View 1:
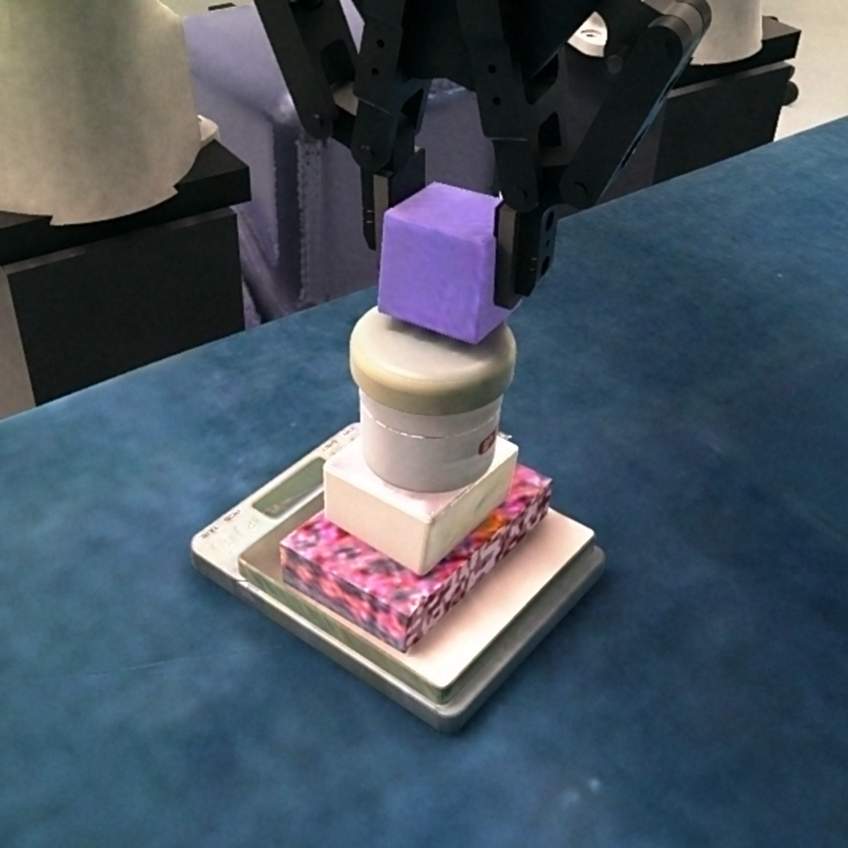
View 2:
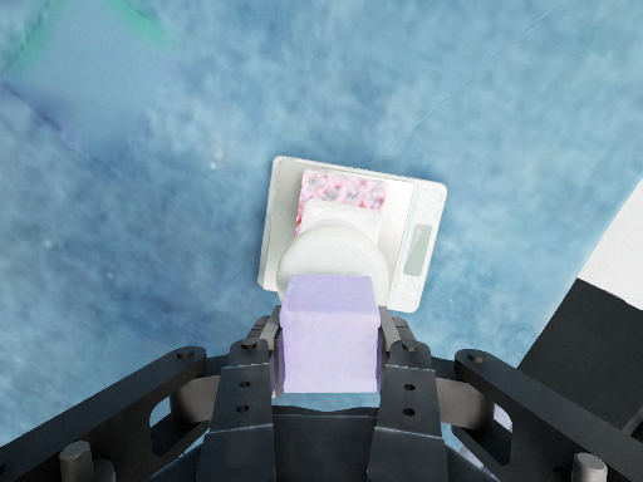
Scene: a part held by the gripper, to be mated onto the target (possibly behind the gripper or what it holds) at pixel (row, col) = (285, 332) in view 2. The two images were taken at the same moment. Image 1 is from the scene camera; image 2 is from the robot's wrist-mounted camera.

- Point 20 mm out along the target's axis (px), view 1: (436, 278)
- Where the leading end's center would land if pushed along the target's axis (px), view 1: (448, 317)
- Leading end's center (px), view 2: (331, 307)
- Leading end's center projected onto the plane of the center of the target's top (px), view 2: (331, 305)
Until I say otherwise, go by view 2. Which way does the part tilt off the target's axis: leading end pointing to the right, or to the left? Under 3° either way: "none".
none
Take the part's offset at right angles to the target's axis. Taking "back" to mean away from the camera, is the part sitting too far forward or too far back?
too far back
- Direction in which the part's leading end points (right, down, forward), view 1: [-0.09, 0.84, 0.54]
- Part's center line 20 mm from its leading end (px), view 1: (454, 254)
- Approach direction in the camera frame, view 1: [-0.04, 0.79, 0.62]
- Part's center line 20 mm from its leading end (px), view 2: (330, 332)
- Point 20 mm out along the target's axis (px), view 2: (331, 302)
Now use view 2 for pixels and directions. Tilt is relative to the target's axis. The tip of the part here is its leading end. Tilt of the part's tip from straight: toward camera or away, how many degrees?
Toward, 6°
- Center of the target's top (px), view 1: (433, 330)
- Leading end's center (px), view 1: (448, 309)
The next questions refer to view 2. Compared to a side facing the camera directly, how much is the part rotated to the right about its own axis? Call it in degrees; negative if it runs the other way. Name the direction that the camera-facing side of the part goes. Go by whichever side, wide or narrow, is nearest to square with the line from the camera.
-2
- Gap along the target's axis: 3.1 mm
